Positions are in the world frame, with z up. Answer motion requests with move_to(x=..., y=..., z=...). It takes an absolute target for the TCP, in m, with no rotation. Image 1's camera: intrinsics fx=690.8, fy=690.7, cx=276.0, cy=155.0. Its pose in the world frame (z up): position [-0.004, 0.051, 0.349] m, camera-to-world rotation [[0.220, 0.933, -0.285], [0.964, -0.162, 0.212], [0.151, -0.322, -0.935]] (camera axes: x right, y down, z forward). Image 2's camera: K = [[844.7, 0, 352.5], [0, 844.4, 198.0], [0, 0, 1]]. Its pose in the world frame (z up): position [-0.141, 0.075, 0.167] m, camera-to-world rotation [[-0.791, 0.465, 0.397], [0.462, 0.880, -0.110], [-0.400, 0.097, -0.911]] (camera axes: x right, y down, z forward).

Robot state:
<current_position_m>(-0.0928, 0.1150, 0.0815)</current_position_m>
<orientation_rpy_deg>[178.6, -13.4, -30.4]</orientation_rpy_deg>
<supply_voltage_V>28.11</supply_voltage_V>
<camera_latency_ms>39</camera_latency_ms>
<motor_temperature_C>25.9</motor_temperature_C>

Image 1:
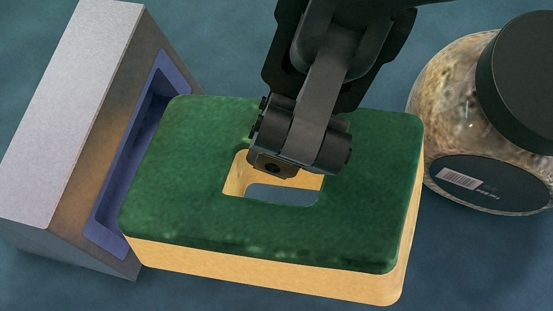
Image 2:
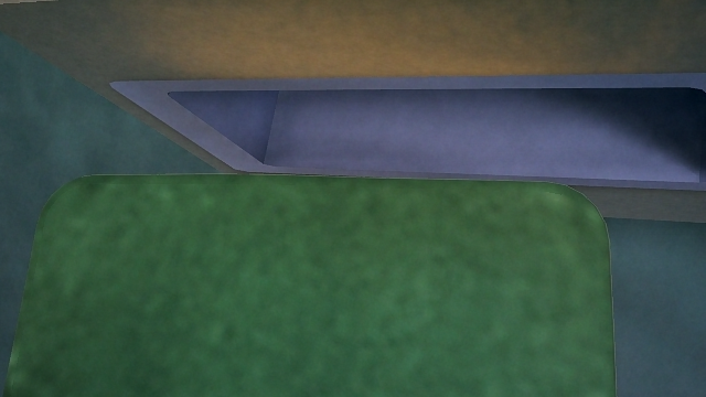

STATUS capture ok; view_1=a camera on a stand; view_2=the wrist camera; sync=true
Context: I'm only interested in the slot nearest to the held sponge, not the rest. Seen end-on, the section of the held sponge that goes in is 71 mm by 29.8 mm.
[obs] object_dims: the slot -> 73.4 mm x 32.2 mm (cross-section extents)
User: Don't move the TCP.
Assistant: move_to(x=-0.0928, y=0.1150, z=0.0815)

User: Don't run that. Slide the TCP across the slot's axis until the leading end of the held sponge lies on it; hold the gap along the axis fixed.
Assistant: move_to(x=-0.1003, y=0.1227, z=0.0754)
